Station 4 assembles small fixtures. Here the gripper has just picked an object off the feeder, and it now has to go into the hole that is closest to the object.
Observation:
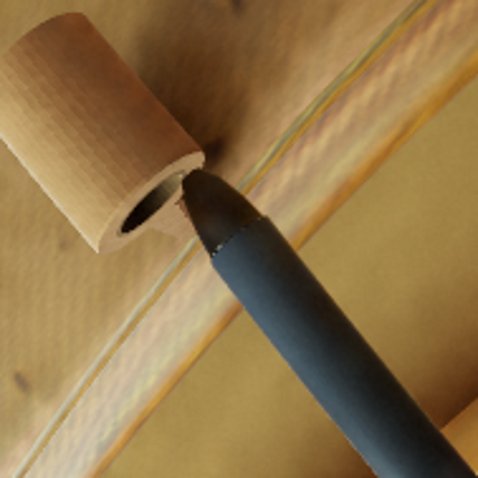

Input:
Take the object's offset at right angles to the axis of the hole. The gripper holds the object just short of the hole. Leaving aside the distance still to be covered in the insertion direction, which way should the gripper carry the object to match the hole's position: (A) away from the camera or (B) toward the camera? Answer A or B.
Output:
A
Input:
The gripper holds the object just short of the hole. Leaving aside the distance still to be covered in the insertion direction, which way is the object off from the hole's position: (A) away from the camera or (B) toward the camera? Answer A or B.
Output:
B
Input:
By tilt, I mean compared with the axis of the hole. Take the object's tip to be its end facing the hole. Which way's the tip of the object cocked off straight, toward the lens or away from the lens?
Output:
Away
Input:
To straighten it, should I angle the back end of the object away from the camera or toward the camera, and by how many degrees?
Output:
Away from the camera, 8.7 degrees
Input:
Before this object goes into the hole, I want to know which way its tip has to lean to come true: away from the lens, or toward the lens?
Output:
Toward the lens
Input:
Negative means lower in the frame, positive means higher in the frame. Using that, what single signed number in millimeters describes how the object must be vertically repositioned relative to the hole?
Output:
-6.8 mm
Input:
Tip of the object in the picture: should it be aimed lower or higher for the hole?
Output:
lower
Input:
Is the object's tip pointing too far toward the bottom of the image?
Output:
No
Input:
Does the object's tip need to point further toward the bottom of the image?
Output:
Yes
